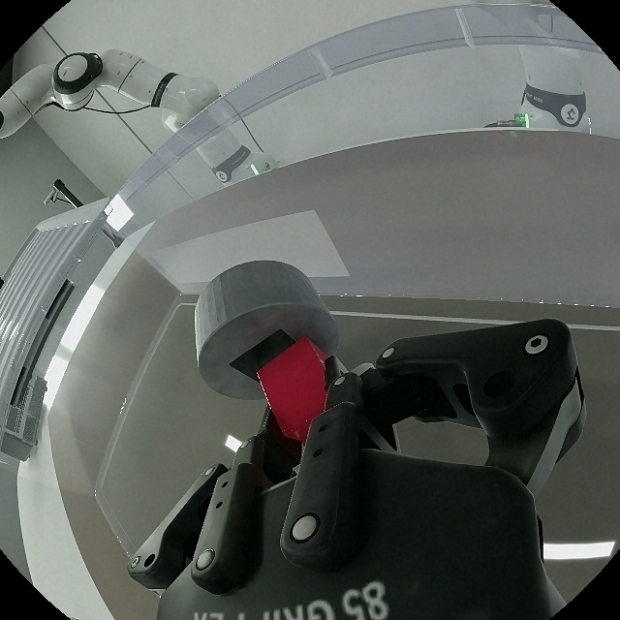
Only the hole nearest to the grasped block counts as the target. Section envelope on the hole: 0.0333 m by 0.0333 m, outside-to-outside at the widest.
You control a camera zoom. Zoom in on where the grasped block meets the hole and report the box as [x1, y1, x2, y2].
[180, 290, 370, 480]
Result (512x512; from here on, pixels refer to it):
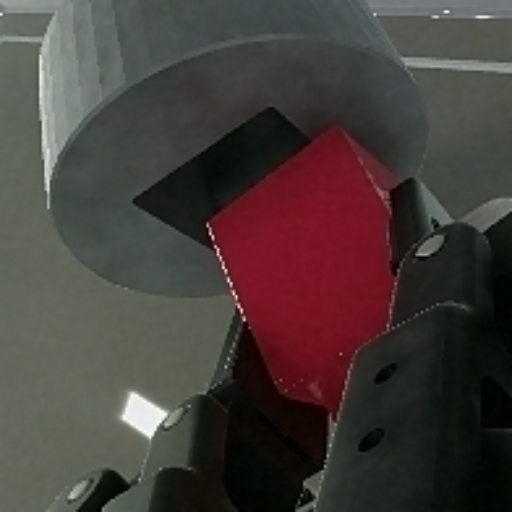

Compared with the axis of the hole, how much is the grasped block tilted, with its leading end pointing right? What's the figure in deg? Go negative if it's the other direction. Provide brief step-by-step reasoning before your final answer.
Leading end at (311, 205)
30 mm back along its center line: (375, 328)
If it were straight, that would be at (365, 334)
The difference has a component of 11.6 px right
At about 5.67 px/mm, that's 11.6 / 5.67 = 2.0 mm
Its back end leans asin(2.0 / 30) = 4° that way, so its leading end points left
Answer: -4

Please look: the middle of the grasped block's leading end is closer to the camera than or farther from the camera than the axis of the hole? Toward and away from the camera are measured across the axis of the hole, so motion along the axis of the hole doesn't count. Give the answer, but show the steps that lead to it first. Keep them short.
Leading end at (311, 205), hole at (248, 192)
Gap along the axis ≈ 4.0 mm
Pushed straight in, it lands at (305, 190)
Its miss has a component of 17.9 px farther from the camera
Scale that way ≈ 2.97 px/mm
Offset = 17.9 / 2.97 = 6.0 mm
Answer: Farther

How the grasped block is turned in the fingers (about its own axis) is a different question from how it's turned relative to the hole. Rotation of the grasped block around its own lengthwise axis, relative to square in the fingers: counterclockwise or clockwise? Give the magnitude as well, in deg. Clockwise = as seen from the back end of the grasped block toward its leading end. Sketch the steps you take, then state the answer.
Across its leading end, its midline runs from (251, 250) to (375, 158)
Square in the fingers, that would run from (251, 250) to (375, 158)
So it's rolled about 0°
Answer: 0°

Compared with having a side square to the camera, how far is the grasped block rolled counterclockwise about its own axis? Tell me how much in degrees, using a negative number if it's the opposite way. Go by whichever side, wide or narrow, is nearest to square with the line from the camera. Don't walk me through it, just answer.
17

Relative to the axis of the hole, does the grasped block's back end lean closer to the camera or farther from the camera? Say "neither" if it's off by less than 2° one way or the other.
neither

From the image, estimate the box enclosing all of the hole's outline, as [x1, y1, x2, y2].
[128, 104, 357, 260]

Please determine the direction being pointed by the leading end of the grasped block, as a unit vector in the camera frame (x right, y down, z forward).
[-0.40, -0.61, 0.68]
